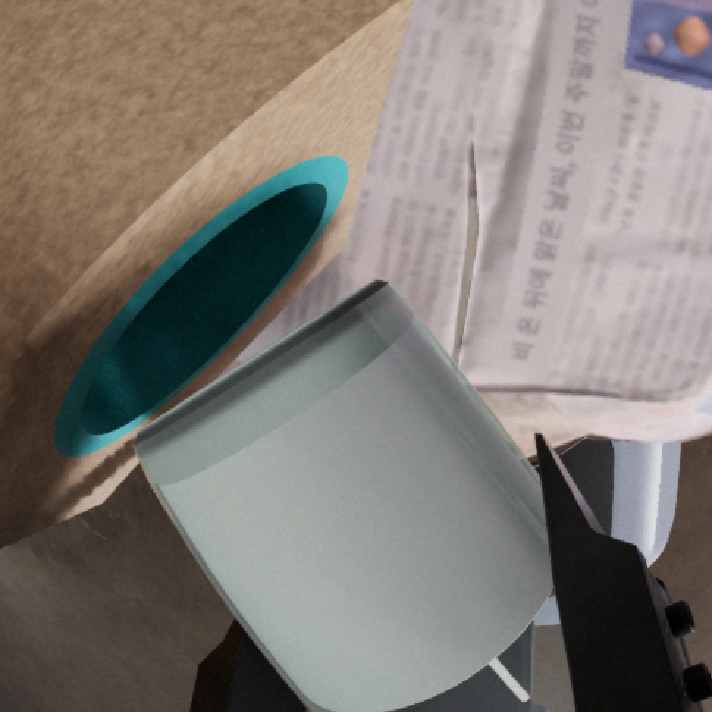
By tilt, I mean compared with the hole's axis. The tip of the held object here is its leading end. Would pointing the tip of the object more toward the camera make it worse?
Yes

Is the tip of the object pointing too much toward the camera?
Yes

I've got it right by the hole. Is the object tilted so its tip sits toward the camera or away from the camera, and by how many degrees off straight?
Tip toward the camera, 8°

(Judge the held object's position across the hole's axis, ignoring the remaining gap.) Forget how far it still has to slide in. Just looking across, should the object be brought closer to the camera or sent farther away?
farther away

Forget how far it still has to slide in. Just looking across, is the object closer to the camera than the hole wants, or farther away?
closer

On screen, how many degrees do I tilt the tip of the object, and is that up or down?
14°, down
